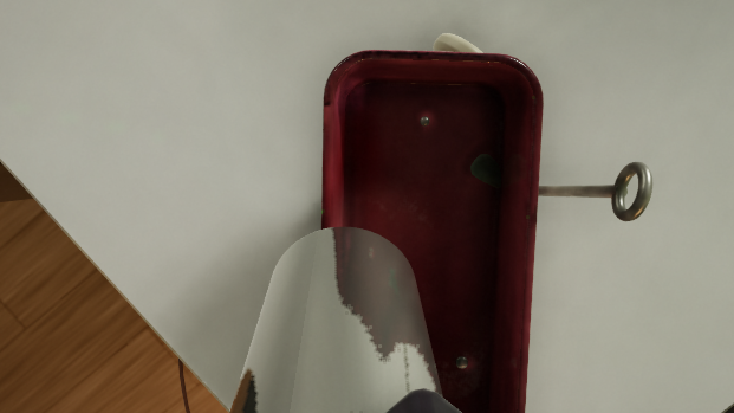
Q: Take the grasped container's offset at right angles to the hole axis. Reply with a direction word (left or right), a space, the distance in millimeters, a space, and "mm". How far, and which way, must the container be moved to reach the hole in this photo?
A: right 18.6 mm

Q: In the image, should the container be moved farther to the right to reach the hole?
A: Yes

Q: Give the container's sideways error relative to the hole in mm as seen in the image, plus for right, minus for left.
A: -18.6 mm

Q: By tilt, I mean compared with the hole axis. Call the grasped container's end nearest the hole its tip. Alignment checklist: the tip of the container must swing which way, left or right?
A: right

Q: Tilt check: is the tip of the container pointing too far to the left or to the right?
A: left

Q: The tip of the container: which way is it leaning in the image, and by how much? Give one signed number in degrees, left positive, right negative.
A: 2°

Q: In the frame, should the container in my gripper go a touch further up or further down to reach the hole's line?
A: up

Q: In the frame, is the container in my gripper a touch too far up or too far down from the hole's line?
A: down

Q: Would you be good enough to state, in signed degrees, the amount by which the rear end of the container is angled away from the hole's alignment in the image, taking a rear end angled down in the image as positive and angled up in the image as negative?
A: +14°
